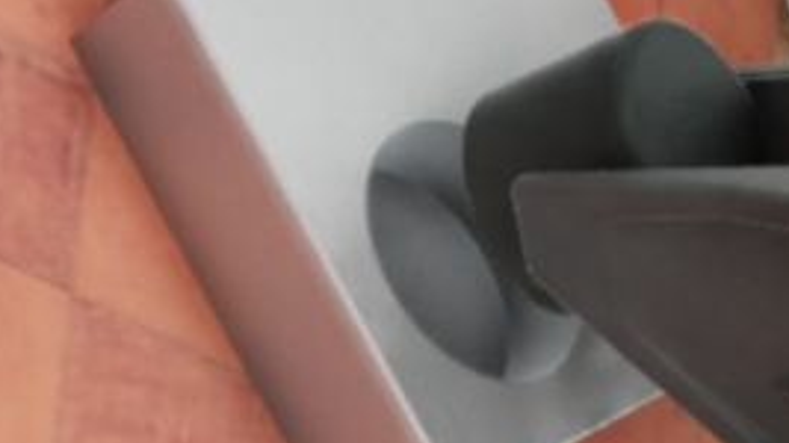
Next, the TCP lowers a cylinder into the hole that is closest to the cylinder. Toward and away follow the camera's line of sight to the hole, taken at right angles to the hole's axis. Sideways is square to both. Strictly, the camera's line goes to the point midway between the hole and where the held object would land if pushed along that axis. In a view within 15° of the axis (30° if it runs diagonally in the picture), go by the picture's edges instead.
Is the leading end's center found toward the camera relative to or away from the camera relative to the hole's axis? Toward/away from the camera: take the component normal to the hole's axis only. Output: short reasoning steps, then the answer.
Leading end at [538, 202], hole at [476, 249]
Gap along the axis ≈ 4.0 mm
Pushed straight in, it lands at [515, 216]
Its miss has a component of 50.3 px away from the camera
Scale that way ≈ 5.38 px/mm
Offset = 50.3 / 5.38 = 9.3 mm
Answer: away

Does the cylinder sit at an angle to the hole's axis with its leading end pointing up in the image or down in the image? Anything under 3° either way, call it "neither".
up

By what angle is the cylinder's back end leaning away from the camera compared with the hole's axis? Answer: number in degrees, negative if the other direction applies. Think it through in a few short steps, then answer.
If it were straight, the cylinder would be seen about 52° from end-on
It's seen about 58° from end-on
Its back end leans 58 - 52 = 6° away from the camera, so its leading end points toward the camera
Answer: +6

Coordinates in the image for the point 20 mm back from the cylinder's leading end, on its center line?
[675, 144]

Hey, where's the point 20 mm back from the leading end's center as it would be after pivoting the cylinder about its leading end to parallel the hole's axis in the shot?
[655, 128]

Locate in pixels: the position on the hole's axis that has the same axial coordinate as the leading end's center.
[499, 235]
